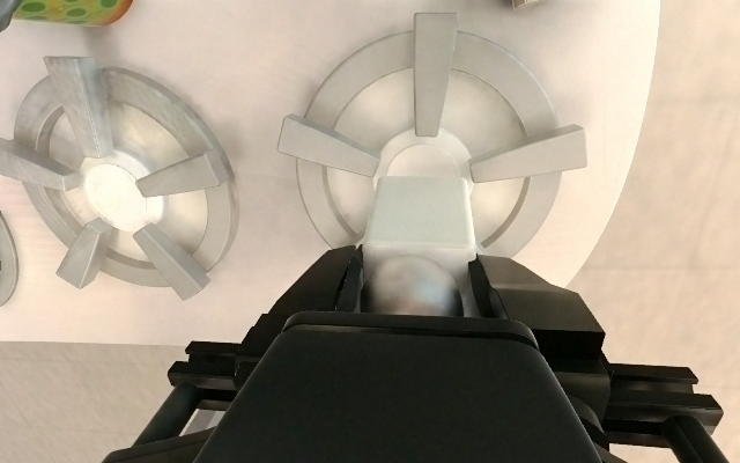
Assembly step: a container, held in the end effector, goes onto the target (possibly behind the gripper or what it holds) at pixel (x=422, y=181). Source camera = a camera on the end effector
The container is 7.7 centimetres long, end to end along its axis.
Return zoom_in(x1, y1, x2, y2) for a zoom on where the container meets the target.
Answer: zoom_in(310, 160, 580, 430)
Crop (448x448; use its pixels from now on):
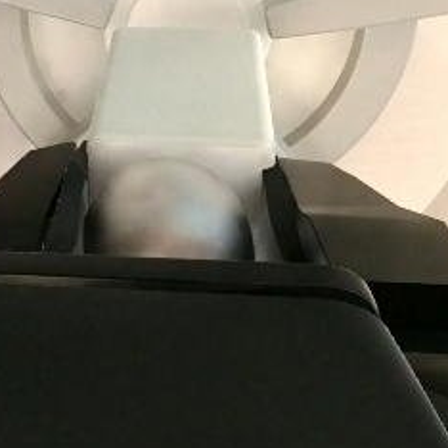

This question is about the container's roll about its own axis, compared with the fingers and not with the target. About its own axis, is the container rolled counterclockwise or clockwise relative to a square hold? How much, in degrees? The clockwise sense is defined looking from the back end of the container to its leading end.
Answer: 2° clockwise

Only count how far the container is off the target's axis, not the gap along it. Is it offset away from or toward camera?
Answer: Away

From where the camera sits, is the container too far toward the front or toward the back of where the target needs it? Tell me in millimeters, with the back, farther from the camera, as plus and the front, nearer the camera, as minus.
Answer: +4.7 mm

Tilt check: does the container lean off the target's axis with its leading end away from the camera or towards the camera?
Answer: away

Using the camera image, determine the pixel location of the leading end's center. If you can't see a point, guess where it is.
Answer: x=182, y=96

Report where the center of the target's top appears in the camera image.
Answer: x=186, y=36

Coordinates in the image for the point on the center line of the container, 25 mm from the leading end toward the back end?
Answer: x=180, y=139

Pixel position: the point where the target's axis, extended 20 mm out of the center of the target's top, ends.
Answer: x=185, y=59

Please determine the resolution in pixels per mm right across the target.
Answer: 3.4

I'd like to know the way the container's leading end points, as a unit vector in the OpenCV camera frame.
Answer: [0.14, -0.40, 0.91]

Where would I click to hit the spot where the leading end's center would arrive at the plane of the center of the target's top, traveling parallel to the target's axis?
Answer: x=184, y=51

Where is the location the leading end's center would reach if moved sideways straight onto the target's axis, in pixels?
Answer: x=185, y=78

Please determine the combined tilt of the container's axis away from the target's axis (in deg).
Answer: 2

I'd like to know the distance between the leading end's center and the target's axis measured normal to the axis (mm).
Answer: 4.8
